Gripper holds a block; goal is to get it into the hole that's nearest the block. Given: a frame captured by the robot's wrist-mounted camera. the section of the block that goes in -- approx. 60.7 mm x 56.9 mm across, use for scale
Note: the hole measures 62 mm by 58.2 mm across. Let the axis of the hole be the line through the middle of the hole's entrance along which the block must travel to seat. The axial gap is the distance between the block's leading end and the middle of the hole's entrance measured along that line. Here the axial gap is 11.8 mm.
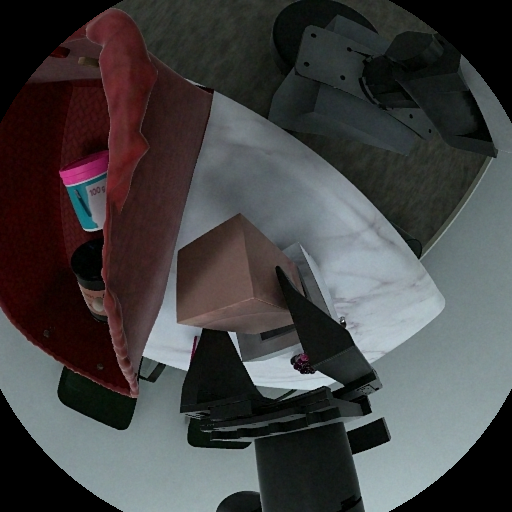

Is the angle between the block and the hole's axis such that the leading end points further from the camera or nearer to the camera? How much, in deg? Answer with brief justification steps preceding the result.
Leading end at [275, 300]
50 mm back along its center line: [248, 288]
If it were straight, that would be at [247, 286]
The difference has a component of 1.2 px nearer to the camera
At about 0.99 px/mm, that's 1.2 / 0.99 = 1.2 mm
Its rear end leans asin(1.2 / 50) = 1° that way, so its leading end points further from the camera
=> 1° further

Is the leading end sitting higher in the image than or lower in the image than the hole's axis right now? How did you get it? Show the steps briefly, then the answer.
Leading end at [275, 300], hole at [279, 305]
Gap along the axis ≈ 11.8 mm
Pushed straight in, it lands at [280, 302]
Its miss has a component of 2.8 px toward the top of the picture
Scale that way ≈ 0.95 px/mm
Offset = 2.8 / 0.95 = 2.9 mm
=> Higher

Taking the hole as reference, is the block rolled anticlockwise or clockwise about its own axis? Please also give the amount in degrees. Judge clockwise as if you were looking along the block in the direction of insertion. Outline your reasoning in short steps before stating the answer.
Across its leading end, its midline runs from [270, 275] to [281, 327]
Matched to the hole, that would run from [267, 276] to [284, 326]
So it's rolled about 6° clockwise
=> 6° clockwise

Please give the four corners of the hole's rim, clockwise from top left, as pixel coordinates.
[249, 293], [296, 269], [316, 318], [262, 340]

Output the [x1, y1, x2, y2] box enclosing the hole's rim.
[249, 269, 316, 340]

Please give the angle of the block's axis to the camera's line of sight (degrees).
28

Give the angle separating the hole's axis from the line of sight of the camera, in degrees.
28

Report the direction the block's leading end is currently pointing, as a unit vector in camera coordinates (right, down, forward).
[0.51, 0.37, 0.77]
